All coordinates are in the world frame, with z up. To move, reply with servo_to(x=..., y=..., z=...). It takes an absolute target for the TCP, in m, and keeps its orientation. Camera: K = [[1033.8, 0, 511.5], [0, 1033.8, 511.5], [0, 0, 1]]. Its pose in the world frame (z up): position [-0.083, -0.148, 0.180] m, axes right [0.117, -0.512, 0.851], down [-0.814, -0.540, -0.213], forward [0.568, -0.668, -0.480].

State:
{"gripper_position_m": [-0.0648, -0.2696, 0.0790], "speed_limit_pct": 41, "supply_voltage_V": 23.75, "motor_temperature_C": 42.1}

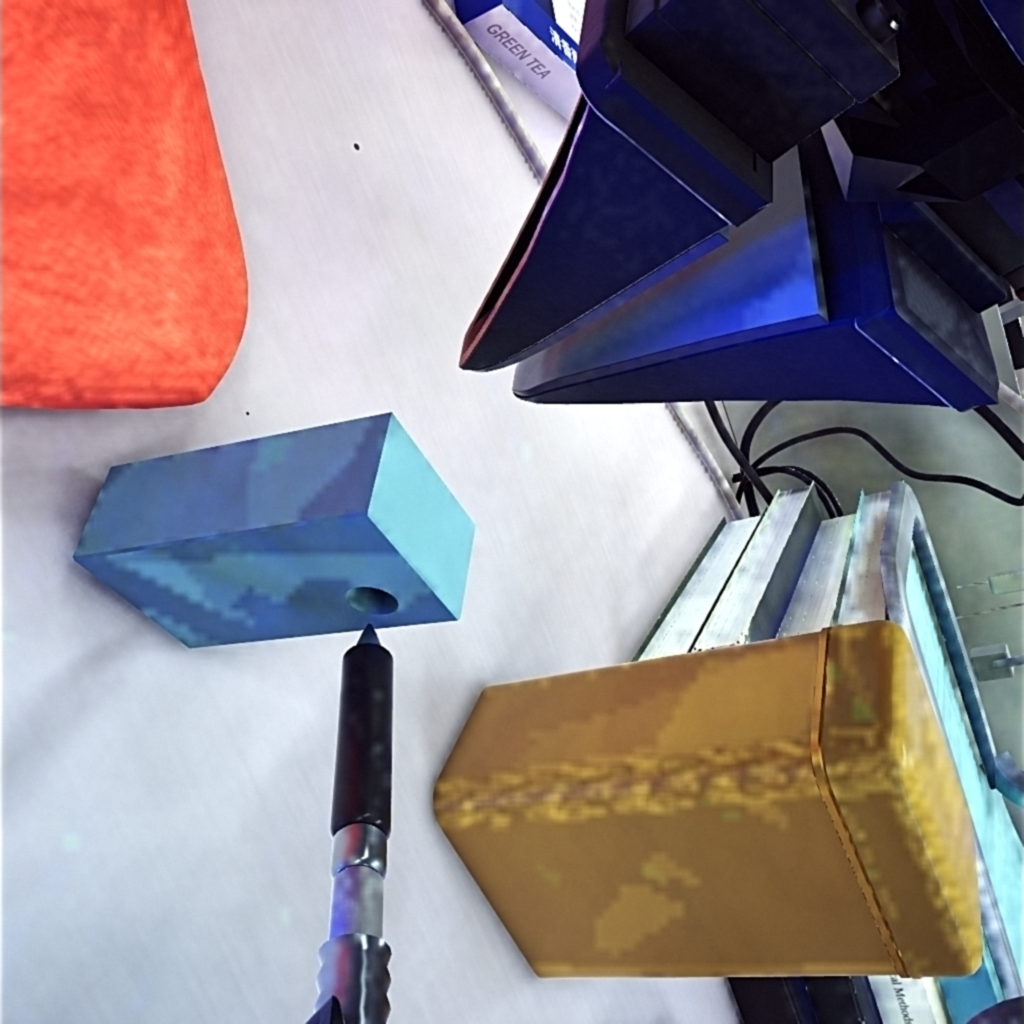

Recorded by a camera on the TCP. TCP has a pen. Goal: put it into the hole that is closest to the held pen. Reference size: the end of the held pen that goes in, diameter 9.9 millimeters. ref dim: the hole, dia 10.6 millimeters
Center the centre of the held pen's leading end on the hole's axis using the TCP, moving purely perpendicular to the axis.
servo_to(x=-0.0648, y=-0.2627, z=0.0847)
